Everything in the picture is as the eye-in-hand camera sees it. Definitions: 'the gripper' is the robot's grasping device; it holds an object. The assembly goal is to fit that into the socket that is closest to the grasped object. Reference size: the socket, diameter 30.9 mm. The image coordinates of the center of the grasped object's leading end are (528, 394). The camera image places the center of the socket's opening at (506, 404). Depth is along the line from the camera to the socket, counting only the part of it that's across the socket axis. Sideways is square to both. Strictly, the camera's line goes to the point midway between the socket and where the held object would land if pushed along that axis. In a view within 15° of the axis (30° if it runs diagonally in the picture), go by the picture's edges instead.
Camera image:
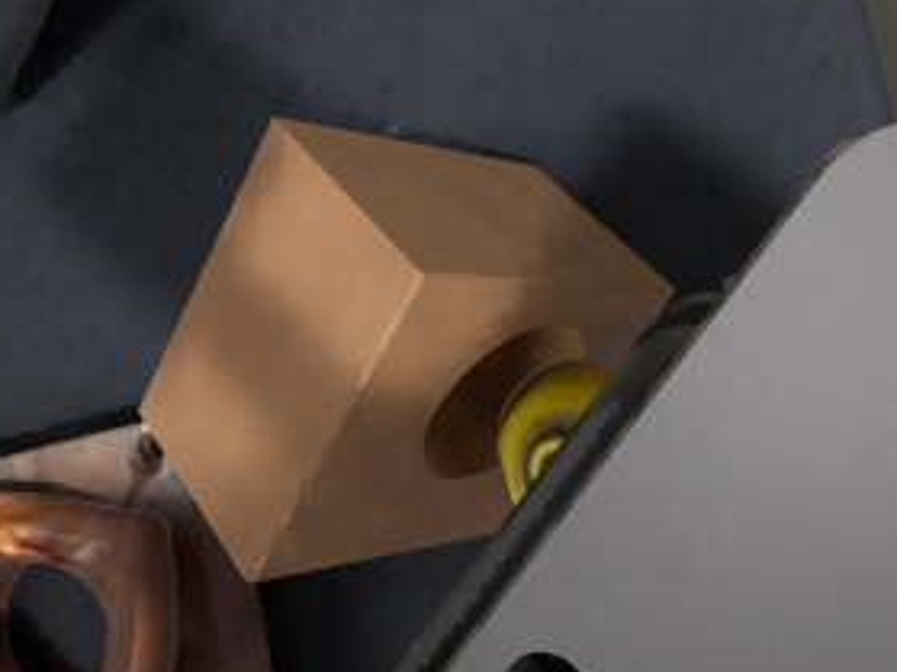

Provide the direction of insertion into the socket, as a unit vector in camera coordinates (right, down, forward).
[-0.59, -0.60, 0.54]

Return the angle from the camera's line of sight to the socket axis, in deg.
62

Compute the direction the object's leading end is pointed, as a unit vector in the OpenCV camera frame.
[-0.67, -0.60, 0.43]

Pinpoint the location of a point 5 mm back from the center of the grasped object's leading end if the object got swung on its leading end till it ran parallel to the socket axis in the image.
(549, 416)

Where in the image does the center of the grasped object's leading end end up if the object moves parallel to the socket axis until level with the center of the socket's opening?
(516, 381)

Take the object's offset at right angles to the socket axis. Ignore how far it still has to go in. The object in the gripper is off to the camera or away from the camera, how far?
To the camera, 3.1 mm.

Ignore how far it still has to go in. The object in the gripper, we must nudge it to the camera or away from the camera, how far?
Away from the camera, 3.1 mm.

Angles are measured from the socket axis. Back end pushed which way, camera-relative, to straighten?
Toward the camera.

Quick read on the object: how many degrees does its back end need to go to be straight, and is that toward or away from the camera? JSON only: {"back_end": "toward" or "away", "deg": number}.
{"back_end": "toward", "deg": 7}

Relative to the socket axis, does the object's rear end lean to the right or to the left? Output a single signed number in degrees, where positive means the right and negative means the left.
+4

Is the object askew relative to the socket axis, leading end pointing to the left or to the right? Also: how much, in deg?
4° left
